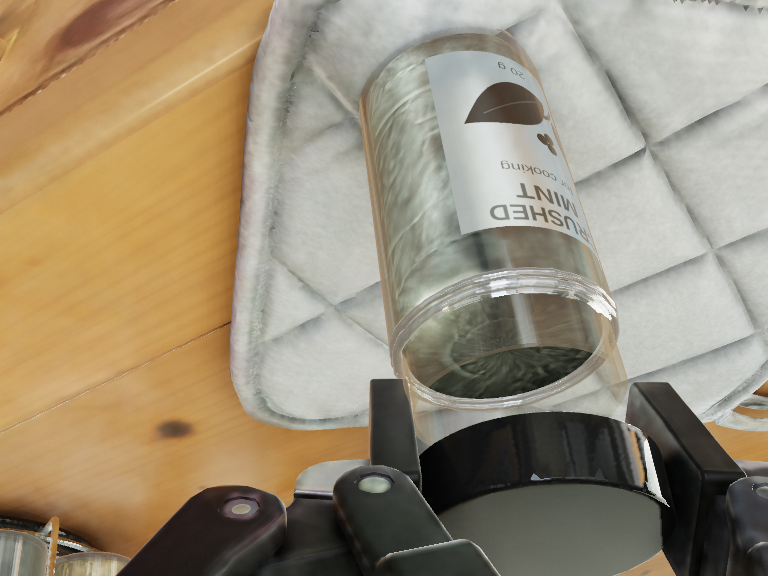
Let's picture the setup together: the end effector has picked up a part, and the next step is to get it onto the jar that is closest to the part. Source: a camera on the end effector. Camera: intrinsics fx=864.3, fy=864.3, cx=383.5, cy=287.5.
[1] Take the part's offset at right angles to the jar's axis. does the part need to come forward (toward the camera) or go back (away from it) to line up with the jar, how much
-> forward, 5 mm
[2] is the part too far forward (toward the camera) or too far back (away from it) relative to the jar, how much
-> too far back, 5 mm
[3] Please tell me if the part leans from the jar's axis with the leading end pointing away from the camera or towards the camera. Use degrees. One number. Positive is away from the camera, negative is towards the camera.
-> 3
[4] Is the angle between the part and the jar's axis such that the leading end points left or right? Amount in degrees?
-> right, 4°
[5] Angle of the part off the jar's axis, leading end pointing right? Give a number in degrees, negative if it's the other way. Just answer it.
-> 4
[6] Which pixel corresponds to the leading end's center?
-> x=532, y=477
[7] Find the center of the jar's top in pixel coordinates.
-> x=517, y=405
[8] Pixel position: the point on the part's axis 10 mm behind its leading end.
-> x=540, y=530
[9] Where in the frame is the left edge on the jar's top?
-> x=409, y=427
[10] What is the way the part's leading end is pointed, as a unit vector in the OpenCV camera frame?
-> [-0.02, -0.77, 0.64]
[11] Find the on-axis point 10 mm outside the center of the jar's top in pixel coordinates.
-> x=528, y=455
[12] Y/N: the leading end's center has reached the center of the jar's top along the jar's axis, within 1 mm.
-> no
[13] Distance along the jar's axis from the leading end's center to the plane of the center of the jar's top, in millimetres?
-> 12 mm
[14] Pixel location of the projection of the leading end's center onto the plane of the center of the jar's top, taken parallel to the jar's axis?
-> x=519, y=419
